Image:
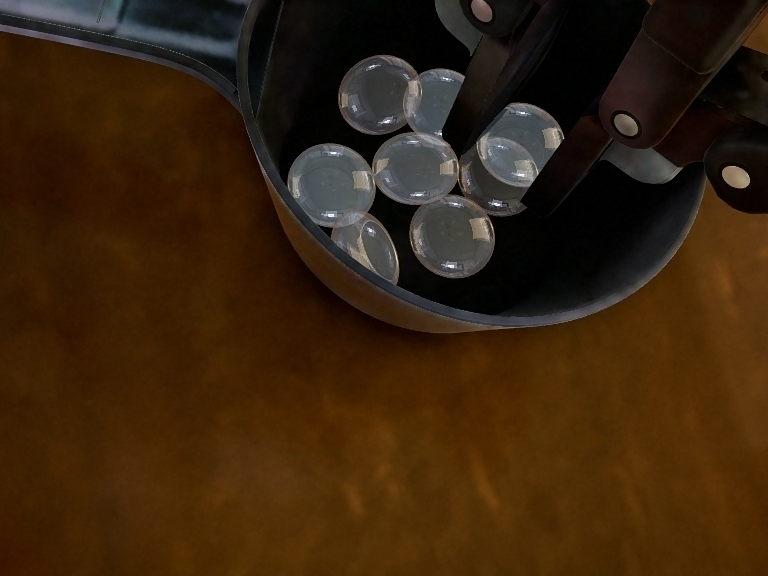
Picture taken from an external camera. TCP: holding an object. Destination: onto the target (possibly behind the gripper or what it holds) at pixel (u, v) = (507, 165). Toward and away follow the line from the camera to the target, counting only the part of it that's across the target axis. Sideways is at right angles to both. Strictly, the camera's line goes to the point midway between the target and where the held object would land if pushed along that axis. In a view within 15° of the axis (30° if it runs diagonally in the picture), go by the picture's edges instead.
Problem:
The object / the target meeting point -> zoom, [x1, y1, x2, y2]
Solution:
[440, 80, 570, 210]
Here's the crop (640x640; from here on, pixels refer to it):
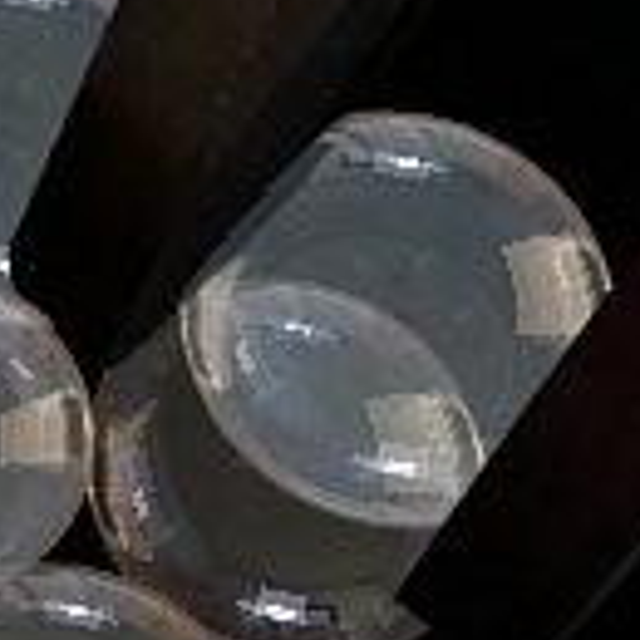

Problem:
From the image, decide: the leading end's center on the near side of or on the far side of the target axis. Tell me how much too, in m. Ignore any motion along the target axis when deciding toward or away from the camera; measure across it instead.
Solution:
0.0005 m to the far side

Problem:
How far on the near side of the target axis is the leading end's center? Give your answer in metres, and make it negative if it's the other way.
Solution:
-0.0005

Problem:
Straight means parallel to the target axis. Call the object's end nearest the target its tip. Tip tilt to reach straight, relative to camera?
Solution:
3° toward the camera.

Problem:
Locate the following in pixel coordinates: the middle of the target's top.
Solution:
[330, 419]

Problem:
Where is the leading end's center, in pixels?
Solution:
[377, 355]

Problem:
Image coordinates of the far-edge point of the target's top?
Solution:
[396, 335]

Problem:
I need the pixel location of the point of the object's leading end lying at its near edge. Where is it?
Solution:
[265, 497]

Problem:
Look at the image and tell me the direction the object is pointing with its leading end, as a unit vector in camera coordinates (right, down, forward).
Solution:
[-0.14, 0.32, 0.94]

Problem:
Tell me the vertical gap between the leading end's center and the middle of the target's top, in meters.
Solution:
0.0054

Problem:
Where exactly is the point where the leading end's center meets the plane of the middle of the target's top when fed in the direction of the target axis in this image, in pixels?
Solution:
[333, 410]
